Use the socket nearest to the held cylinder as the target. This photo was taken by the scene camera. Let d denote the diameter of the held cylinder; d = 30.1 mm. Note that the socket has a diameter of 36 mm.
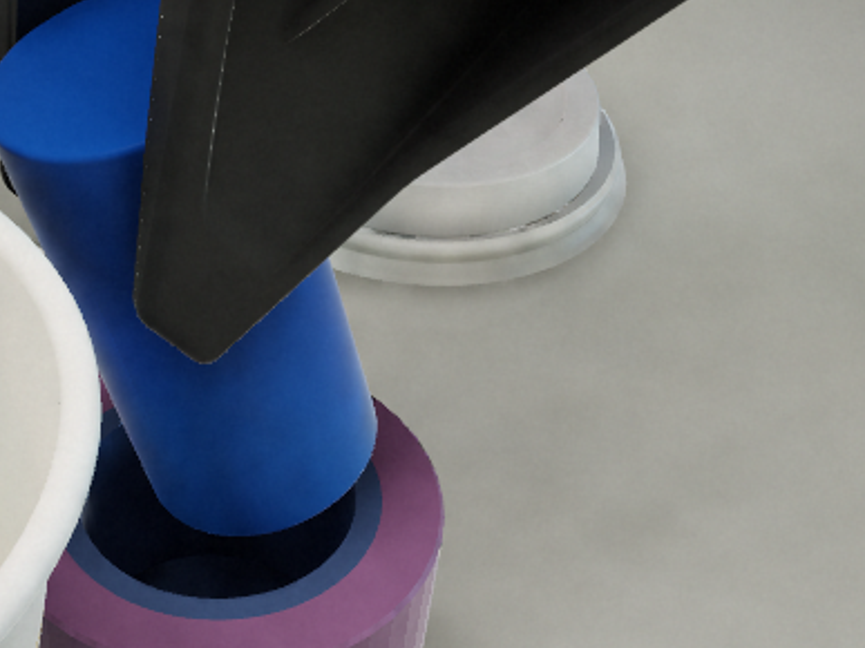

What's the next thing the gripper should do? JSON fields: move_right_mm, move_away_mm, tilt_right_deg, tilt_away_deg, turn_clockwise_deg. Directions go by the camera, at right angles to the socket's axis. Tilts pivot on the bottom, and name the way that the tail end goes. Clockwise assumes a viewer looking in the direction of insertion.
{"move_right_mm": -5.5, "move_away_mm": -3.2, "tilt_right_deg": 16, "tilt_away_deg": 5, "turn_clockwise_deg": 0}

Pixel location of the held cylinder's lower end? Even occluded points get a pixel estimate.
x=262, y=445

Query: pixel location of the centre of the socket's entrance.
x=217, y=492

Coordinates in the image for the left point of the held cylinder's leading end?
x=150, y=462

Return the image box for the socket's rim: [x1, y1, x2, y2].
[77, 398, 355, 598]

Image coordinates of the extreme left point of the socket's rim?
x=76, y=485

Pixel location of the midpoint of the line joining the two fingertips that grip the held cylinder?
x=102, y=271

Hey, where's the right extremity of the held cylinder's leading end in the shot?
x=378, y=428

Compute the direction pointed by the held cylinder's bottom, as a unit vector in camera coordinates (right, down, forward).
[0.26, 0.65, 0.71]

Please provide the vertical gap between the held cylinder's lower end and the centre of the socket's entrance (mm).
5.6 mm

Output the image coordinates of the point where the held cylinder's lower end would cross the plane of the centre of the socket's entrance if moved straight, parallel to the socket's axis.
x=260, y=476

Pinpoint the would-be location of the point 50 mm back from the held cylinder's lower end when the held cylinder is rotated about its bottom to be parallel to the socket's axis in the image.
x=283, y=101

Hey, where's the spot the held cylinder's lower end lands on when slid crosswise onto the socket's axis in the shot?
x=218, y=460
